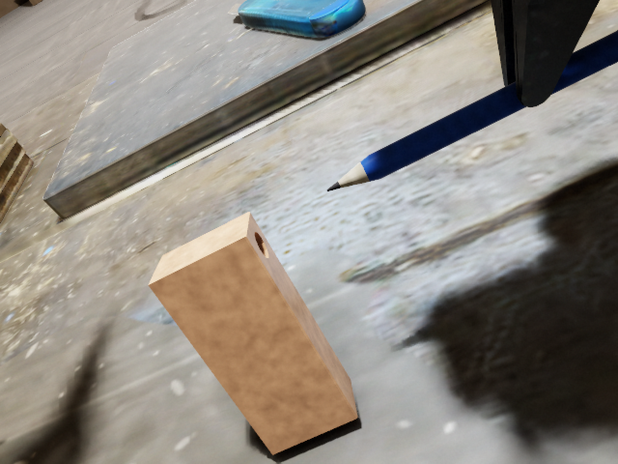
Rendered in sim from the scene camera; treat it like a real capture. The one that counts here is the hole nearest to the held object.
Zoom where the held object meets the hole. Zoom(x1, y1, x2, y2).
zoom(190, 130, 450, 390)
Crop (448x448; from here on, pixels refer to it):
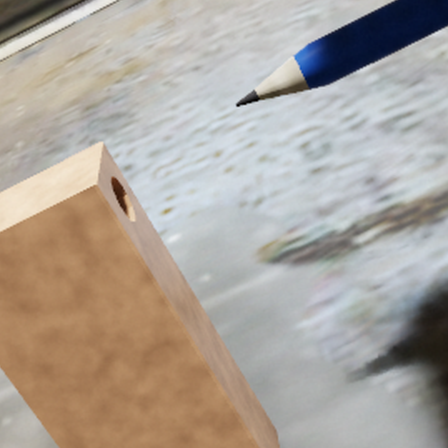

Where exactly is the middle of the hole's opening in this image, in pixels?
(123, 198)

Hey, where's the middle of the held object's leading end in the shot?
(236, 105)

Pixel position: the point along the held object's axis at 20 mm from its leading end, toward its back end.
(345, 50)

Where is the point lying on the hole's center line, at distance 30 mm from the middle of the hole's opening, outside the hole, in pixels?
(282, 119)

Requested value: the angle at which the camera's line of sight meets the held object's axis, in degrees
87

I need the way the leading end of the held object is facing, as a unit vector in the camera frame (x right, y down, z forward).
[-0.89, 0.44, 0.12]

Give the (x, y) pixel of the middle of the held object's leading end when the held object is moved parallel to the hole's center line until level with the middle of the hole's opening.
(108, 169)

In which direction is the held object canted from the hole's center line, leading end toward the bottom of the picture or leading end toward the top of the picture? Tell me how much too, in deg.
0°

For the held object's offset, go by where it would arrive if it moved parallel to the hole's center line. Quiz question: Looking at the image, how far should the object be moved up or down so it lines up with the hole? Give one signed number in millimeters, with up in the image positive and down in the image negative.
-6 mm
